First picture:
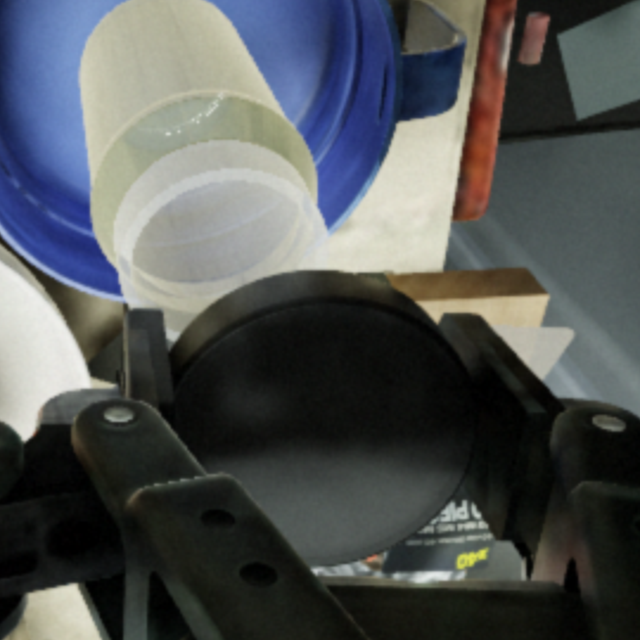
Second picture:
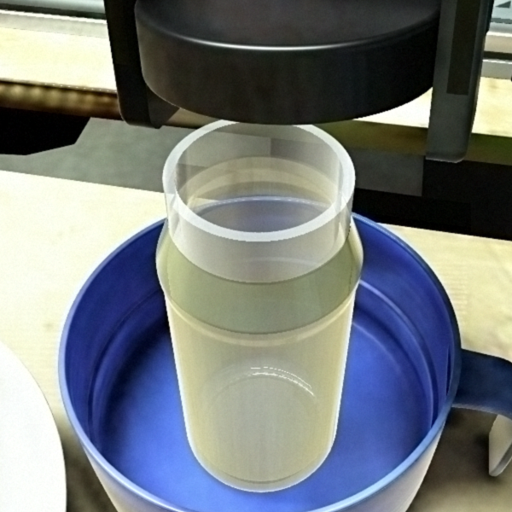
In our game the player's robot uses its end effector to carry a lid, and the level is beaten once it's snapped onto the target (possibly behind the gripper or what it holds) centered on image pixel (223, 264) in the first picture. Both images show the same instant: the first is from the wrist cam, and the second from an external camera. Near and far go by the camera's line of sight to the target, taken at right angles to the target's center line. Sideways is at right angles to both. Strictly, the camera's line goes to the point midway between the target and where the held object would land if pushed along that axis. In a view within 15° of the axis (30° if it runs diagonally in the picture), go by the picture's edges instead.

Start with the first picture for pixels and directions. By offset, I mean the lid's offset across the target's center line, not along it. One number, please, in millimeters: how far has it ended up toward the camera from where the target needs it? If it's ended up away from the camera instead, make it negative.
-10 mm

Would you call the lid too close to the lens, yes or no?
No

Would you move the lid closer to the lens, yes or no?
Yes

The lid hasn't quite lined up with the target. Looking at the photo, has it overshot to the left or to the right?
It has overshot to the right.

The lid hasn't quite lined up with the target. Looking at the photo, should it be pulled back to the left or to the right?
It should be pulled back to the left.

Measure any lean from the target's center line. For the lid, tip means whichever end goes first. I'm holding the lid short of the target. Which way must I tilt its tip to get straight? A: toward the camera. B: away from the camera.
A

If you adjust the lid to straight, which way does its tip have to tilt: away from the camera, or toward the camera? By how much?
Toward the camera, 11 degrees

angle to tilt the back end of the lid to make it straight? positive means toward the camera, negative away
-11°
